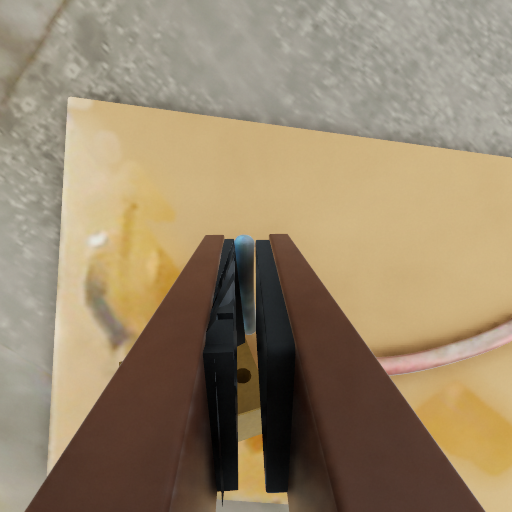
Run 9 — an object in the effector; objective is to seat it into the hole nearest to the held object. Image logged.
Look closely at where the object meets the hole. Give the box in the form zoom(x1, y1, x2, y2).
zoom(130, 190, 370, 430)
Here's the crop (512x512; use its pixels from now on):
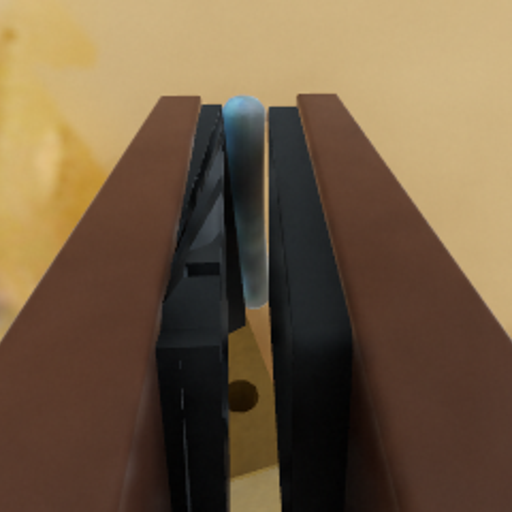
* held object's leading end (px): (253,301)
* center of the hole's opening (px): (240,396)
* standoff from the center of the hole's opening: 25.3 mm
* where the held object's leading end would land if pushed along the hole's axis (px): (239,406)
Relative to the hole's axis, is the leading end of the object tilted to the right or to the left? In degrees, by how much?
right, 8 deg
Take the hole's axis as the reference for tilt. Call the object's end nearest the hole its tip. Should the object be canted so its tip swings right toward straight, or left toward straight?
Left
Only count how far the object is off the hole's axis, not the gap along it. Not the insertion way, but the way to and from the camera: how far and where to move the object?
1.8 mm farther from the camera
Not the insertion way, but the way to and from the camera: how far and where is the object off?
1.8 mm too close to the camera
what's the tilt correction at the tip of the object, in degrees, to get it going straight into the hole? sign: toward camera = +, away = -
-4°
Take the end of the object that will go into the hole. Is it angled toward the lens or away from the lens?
Toward the lens
